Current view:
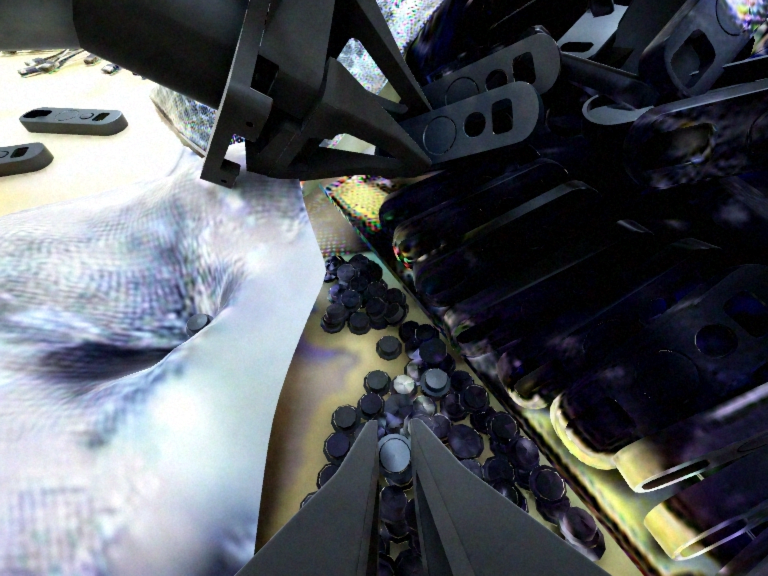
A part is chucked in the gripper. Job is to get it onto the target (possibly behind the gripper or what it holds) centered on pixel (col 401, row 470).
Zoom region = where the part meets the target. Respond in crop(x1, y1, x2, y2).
crop(340, 400, 440, 500)
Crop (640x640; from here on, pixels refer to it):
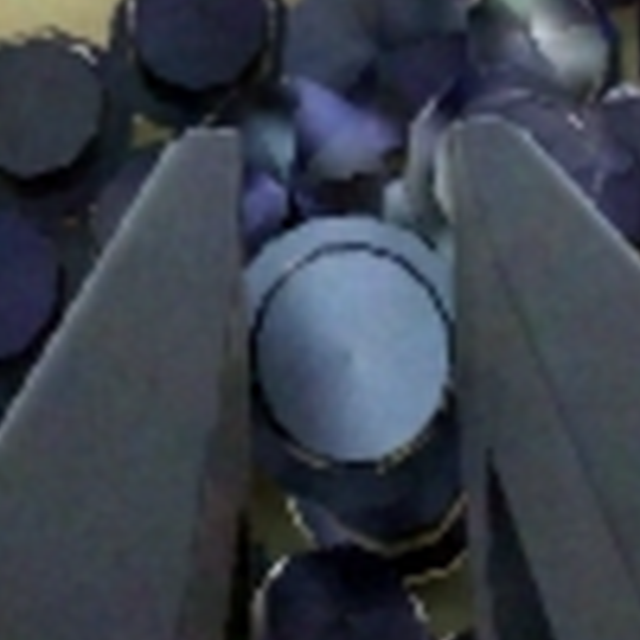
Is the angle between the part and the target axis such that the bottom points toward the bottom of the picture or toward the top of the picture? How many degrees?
up, 10°
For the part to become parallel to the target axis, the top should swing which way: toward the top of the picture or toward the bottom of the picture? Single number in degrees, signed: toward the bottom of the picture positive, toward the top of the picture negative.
-10
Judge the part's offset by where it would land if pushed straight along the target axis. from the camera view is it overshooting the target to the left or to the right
to the left
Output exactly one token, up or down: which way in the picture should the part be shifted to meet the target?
up
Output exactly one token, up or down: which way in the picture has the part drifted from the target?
down
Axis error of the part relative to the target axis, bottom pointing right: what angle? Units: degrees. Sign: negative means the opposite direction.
-1
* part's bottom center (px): [349, 360]
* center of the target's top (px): [391, 449]
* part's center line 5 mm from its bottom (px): [352, 353]
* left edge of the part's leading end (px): [215, 360]
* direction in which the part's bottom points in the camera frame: [-0.01, 0.48, 0.88]
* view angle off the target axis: 12°
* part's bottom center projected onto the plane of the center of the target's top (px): [346, 481]
